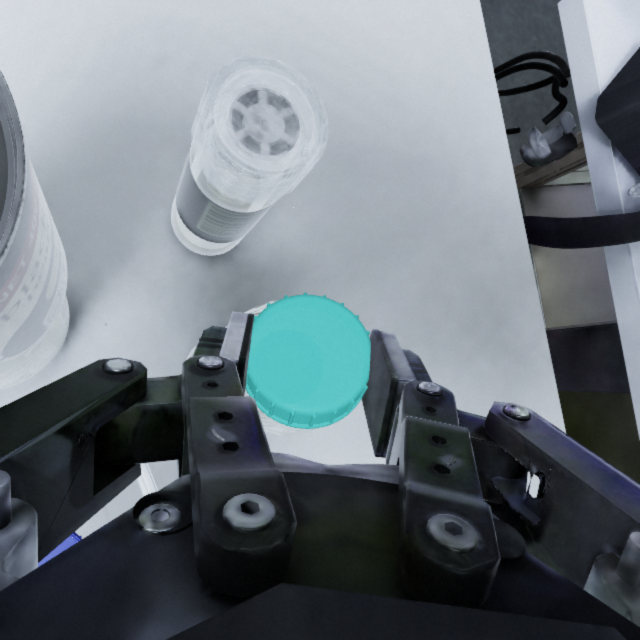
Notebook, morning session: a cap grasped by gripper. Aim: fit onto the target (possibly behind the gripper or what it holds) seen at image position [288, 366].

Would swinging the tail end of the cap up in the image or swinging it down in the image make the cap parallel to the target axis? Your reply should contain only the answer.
Down
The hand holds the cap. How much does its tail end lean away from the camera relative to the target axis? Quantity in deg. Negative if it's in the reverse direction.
-10
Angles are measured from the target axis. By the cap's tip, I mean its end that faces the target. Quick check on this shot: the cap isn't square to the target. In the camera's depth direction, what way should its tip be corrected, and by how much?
Toward the camera, 10°
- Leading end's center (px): [305, 364]
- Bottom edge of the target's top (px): [295, 436]
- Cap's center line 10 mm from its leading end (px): [309, 352]
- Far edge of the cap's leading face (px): [367, 354]
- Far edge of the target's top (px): [351, 360]
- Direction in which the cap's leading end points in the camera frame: [-0.14, 0.44, 0.89]
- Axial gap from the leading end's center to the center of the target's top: 19 mm
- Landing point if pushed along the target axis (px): [287, 366]
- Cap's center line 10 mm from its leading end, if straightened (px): [316, 363]
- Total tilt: 23°
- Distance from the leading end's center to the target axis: 1 mm
